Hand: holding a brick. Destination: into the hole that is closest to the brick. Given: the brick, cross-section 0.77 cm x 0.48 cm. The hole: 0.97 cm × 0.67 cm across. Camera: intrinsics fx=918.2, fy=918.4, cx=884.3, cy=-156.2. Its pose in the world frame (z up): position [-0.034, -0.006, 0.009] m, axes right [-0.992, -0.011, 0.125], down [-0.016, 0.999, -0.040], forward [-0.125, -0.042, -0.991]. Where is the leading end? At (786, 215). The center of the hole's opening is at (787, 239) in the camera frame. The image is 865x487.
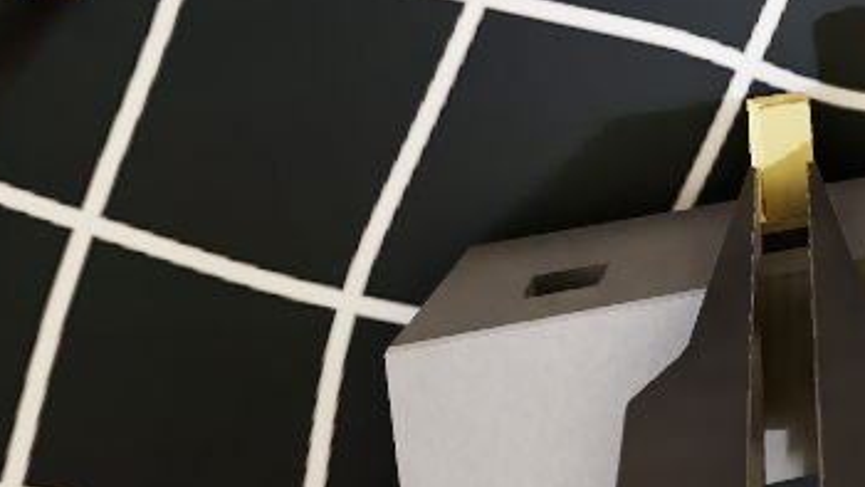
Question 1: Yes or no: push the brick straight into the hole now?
No. Swing the brick's back end 3.8° left, pivoting on its leading end. Turn it 14.4° clockwise, as seen from its back end. Shift the brick 0.0040 m toward the camera. Then guide it straight in.
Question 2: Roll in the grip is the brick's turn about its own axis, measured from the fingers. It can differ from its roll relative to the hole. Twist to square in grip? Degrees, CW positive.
+16.1°
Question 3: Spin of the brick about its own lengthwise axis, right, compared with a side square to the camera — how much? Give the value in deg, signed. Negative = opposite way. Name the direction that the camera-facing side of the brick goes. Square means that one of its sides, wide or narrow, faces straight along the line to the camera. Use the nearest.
14.2
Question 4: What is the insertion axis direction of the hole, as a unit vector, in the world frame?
[-0.14, 0.99, 0.00]
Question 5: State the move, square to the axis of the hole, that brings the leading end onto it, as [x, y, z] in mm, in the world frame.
[0.3, 0.0, 4.0]
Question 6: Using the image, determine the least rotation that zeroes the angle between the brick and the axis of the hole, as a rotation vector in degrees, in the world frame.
[-1, 0, 4]
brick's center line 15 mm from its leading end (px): (779, 102)
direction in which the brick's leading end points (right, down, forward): [0.07, 1.00, -0.05]
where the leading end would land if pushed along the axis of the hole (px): (788, 227)
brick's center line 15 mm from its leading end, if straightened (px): (772, 103)
